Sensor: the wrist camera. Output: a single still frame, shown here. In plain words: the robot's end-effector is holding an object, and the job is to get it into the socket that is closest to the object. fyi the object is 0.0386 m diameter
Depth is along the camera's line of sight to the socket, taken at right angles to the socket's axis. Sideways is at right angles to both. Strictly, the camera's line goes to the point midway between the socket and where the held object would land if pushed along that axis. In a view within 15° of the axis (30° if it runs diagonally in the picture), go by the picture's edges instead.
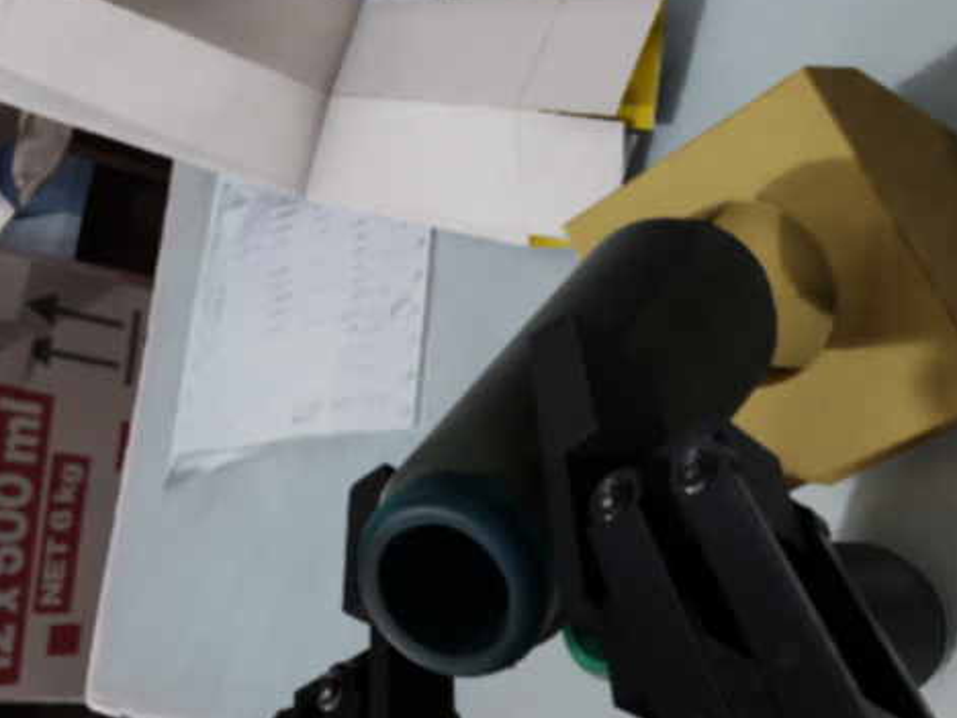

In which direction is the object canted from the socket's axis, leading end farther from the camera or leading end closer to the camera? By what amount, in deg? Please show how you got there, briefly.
Leading end at [682, 306]
50 mm back along its center line: [602, 401]
If it were straight, that would be at [551, 356]
The difference has a component of 27.4 px closer to the camera
At about 5.58 px/mm, that's 27.4 / 5.58 = 4.9 mm
Its back end leans asin(4.9 / 50) = 6° that way, so its leading end points farther from the camera
Final answer: 6 deg farther
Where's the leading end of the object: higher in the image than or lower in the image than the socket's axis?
higher
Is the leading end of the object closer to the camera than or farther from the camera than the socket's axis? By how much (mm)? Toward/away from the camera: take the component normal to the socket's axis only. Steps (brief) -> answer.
Leading end at [682, 306], socket at [741, 294]
Gap along the axis ≈ 38.2 mm
Pushed straight in, it lands at [754, 279]
Its miss has a component of 18.0 px closer to the camera
Scale that way ≈ 4.34 px/mm
Offset = 18.0 / 4.34 = 4.1 mm
Final answer: 4.1 mm closer
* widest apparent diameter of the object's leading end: 184 px
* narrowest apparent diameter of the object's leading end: 168 px
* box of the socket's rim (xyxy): [654, 199, 836, 388]
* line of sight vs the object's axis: 22 deg
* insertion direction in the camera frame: [0.53, -0.10, 0.84]
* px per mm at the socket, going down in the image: 4.6
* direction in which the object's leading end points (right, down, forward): [0.38, -0.23, 0.90]
